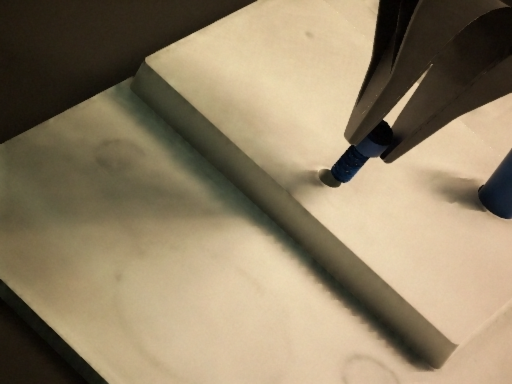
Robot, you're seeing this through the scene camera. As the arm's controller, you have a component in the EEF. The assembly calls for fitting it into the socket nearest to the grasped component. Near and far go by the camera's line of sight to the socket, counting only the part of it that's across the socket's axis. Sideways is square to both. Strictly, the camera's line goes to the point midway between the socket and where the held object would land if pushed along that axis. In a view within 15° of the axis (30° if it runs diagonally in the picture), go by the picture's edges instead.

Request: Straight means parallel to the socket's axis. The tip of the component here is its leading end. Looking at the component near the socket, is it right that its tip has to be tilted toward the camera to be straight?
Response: Yes
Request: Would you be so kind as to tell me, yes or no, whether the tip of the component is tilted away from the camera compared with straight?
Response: Yes
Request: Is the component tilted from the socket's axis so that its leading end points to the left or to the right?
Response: Left
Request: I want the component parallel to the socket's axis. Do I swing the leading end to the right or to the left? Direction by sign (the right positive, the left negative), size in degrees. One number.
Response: 5
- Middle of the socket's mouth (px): [329, 177]
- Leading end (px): [340, 174]
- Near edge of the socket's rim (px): [325, 184]
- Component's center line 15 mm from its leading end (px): [360, 151]
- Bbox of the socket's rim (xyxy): [318, 168, 340, 187]
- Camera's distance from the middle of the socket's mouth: 71.9 cm
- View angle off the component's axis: 45°
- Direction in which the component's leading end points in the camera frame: [-0.44, 0.53, 0.73]
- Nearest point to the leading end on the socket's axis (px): [333, 171]
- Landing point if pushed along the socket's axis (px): [336, 180]
